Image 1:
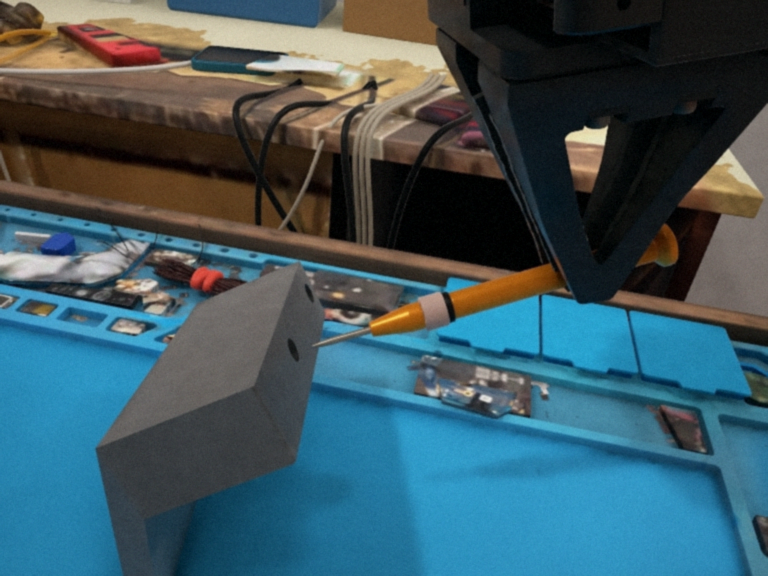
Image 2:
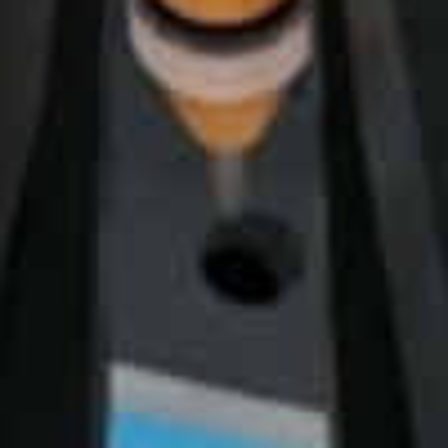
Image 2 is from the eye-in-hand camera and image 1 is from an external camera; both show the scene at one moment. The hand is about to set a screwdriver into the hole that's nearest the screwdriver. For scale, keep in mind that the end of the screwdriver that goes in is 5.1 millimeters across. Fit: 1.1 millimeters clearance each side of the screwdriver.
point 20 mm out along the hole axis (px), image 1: (356, 325)

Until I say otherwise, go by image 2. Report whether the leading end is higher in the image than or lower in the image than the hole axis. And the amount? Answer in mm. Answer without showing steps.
2.8 mm higher

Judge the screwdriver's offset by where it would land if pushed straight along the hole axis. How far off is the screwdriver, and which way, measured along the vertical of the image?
2.8 mm toward the top

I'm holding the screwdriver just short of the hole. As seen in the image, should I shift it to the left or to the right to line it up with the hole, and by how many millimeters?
To the right, 1.9 mm

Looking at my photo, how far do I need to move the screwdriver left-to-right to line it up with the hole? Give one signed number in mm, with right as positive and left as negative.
+1.9 mm
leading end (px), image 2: (230, 211)
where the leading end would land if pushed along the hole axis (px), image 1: (297, 352)

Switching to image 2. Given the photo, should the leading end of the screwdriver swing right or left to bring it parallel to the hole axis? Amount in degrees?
5° left

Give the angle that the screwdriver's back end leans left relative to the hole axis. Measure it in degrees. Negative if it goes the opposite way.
5

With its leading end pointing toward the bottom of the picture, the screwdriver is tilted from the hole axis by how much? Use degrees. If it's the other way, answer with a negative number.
10

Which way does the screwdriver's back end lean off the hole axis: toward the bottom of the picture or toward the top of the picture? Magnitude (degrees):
10° up
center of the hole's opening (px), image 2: (252, 257)
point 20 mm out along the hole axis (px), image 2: (280, 217)
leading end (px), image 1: (312, 346)
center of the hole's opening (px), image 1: (293, 350)
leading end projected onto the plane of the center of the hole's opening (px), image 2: (225, 221)
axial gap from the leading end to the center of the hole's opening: 4.7 mm

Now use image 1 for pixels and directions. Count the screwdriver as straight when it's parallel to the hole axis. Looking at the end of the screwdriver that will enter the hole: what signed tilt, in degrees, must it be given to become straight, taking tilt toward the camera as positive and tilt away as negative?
-10°

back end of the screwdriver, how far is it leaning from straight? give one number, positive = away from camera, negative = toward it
+10°

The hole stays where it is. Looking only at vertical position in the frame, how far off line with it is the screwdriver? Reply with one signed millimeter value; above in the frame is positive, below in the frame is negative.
-1.1 mm

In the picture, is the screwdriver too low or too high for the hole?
It's too low in the picture.
